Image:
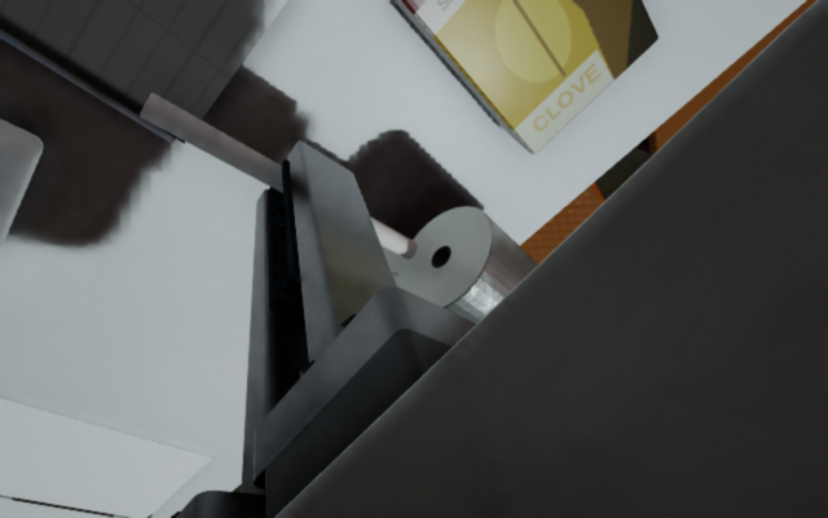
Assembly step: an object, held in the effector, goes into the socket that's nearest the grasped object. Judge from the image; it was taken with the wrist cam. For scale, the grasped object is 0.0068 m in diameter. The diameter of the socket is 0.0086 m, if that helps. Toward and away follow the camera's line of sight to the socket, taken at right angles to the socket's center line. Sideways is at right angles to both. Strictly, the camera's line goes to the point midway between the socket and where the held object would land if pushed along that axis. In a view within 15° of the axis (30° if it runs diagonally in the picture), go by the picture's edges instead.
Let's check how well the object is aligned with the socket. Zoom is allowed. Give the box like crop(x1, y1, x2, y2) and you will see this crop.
crop(330, 210, 460, 340)
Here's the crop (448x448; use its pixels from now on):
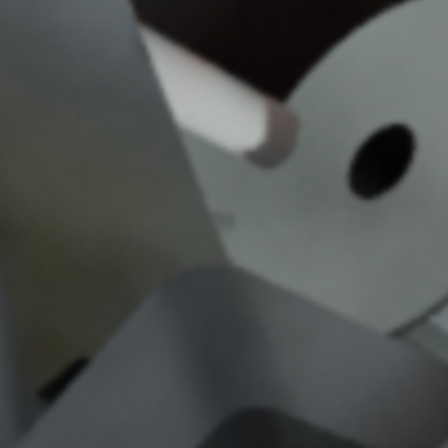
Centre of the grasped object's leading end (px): (280, 141)
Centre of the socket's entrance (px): (381, 161)
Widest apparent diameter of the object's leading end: 65 px
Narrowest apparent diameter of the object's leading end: 35 px
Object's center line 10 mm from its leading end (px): (206, 100)
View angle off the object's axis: 57.3°
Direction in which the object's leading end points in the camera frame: [0.73, 0.39, 0.55]
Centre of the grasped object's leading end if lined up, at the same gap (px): (349, 136)
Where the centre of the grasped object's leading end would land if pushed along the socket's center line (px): (312, 164)

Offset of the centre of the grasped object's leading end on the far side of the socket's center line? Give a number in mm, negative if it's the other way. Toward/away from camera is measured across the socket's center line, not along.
9

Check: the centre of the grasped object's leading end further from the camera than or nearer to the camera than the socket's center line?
Further

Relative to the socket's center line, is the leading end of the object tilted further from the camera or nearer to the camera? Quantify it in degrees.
Nearer, 0.8°

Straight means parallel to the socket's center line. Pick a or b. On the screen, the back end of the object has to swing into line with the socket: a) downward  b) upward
b

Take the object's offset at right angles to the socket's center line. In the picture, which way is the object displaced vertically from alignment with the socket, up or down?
Down

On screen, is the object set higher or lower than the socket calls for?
lower
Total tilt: 6.5°
